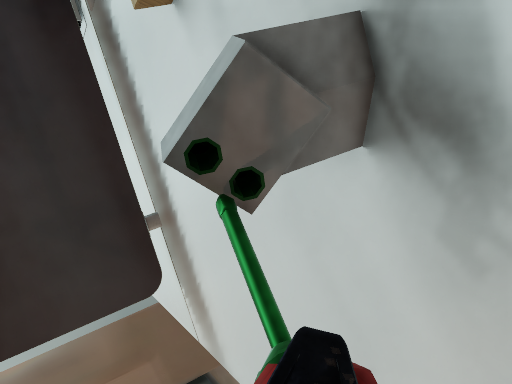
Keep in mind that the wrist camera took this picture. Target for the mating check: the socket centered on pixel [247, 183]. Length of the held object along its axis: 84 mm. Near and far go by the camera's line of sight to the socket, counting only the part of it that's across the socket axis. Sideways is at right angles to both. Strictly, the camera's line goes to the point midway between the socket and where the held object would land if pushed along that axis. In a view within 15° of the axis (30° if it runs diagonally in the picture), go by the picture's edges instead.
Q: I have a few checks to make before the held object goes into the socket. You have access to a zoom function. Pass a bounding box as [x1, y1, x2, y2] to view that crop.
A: [140, 140, 290, 290]
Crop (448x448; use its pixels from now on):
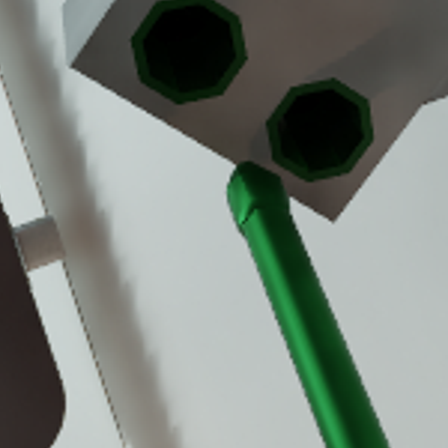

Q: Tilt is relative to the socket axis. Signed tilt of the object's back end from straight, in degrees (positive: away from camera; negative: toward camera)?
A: +22°

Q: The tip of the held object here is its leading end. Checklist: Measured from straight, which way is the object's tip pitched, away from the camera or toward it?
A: The tip is pitched 22° toward the camera.
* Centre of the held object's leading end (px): [244, 168]
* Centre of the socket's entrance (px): [320, 131]
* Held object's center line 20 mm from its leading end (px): [299, 303]
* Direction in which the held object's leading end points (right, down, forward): [-0.32, -0.66, 0.68]
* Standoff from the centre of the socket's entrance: 1.9 mm
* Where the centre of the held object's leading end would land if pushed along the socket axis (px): [242, 162]
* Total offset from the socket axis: 9.4 mm
